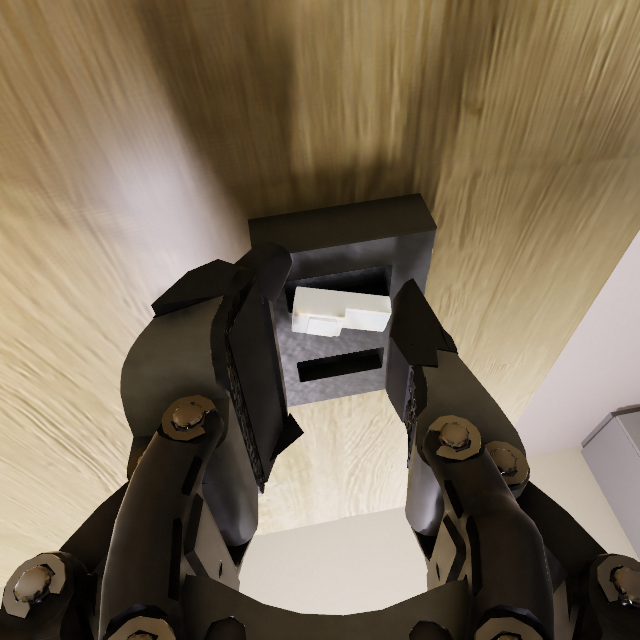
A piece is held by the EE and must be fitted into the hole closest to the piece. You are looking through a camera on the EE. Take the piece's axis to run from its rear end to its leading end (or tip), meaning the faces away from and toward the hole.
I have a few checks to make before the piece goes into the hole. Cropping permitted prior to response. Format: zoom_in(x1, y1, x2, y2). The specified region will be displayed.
zoom_in(260, 190, 470, 400)
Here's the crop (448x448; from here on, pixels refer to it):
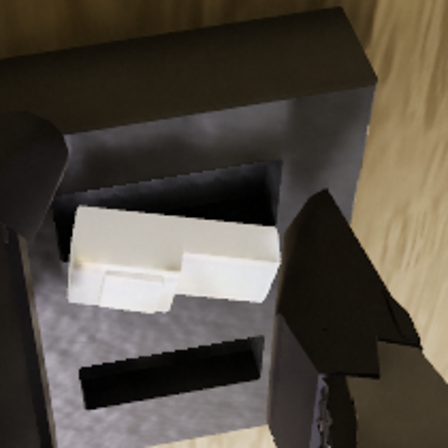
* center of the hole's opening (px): [168, 212]
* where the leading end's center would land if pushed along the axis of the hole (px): [166, 215]
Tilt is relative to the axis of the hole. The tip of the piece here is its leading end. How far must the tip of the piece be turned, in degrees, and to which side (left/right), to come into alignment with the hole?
11 degrees, left
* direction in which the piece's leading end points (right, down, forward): [0.01, -0.79, 0.61]
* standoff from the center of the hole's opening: 0.0037 m
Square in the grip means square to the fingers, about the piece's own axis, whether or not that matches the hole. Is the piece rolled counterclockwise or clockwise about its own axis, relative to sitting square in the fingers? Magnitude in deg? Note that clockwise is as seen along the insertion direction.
clockwise, 12°
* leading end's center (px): [172, 236]
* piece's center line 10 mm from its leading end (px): [173, 299]
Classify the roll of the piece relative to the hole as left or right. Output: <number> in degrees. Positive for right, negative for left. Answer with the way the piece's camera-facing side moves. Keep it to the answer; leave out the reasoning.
11
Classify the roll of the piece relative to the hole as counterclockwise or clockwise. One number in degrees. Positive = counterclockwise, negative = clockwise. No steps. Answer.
-11
